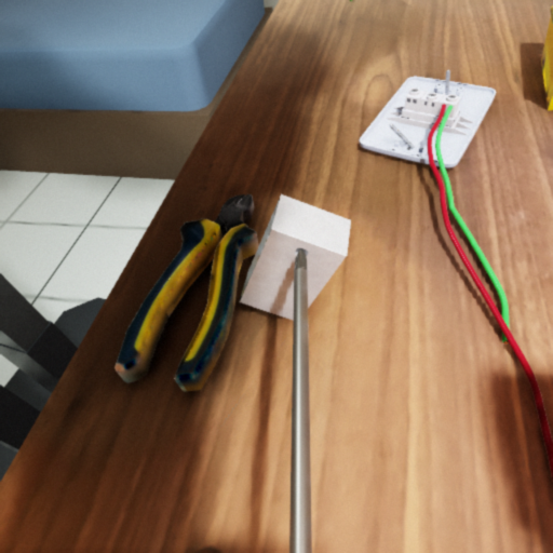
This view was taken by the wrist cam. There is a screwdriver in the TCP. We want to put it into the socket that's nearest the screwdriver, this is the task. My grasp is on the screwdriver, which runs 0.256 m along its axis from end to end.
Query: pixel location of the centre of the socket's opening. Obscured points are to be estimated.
(301, 252)

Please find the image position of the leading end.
(300, 250)

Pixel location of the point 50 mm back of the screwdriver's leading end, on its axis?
(300, 337)

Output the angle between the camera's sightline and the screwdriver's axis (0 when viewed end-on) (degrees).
41 degrees

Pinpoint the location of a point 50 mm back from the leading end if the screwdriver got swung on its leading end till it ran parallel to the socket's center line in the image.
(281, 344)

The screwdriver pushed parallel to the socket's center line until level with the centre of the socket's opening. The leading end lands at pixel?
(301, 245)

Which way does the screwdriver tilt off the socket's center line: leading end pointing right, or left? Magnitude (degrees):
left, 8 degrees

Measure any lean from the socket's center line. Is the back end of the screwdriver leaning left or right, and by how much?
Right, 8°

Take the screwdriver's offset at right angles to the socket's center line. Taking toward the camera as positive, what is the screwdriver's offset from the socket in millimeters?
5.2 mm

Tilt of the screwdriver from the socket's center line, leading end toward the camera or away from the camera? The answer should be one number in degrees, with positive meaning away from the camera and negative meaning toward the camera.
+8

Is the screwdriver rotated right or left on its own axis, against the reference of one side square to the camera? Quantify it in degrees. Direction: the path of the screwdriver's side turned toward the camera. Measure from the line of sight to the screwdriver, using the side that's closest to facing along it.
Can't tell exactly from this view: somewhere between 6 degrees right and 41 degrees right. I'd look again from closer, or from another side.
